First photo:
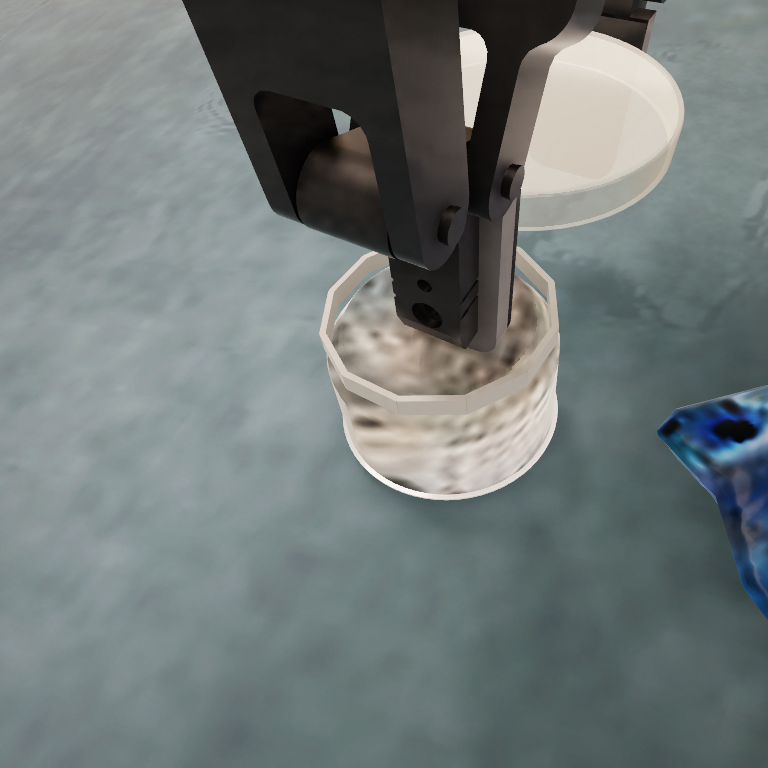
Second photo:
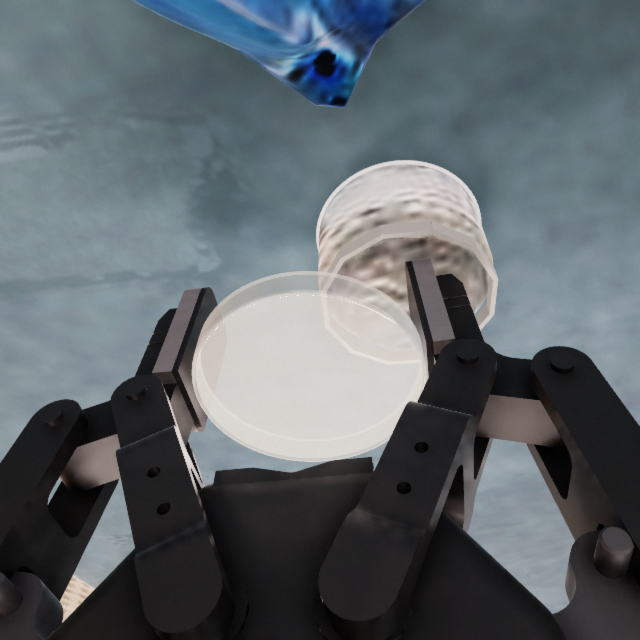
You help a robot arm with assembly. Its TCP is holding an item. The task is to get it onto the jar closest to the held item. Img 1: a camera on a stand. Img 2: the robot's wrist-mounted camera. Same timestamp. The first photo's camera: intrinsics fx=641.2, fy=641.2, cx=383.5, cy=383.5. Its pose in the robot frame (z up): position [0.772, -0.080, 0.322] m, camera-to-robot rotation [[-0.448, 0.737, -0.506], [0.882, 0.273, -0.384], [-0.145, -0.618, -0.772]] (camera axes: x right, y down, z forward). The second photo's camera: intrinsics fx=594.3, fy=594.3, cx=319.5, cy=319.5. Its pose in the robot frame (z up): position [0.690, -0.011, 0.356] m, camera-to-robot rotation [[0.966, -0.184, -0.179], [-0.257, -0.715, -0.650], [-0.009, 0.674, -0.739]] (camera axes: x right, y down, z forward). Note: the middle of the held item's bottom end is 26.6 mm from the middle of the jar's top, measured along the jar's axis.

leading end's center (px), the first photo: (520,133)
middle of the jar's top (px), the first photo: (436,307)
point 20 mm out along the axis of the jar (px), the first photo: (428,234)
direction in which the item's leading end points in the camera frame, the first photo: [0.07, 0.58, 0.81]
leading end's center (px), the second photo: (309,366)
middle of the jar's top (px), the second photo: (408,303)
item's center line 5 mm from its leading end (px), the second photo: (309,379)
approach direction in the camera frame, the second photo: [0.01, -0.67, 0.74]
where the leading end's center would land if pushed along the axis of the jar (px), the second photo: (311,299)
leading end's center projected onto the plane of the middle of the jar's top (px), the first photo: (517,237)
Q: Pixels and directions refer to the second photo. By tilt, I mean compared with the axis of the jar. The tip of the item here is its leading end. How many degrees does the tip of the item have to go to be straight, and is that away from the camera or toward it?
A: 5°, toward the camera
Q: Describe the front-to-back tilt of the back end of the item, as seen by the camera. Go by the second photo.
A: Leaning toward the camera
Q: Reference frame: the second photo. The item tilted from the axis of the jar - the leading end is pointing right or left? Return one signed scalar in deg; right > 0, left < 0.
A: 0
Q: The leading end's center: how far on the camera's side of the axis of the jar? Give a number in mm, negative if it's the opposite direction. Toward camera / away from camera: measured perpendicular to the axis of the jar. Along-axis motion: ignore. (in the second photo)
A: 4
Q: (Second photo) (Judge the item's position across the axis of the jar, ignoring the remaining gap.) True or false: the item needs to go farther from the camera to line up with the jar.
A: True
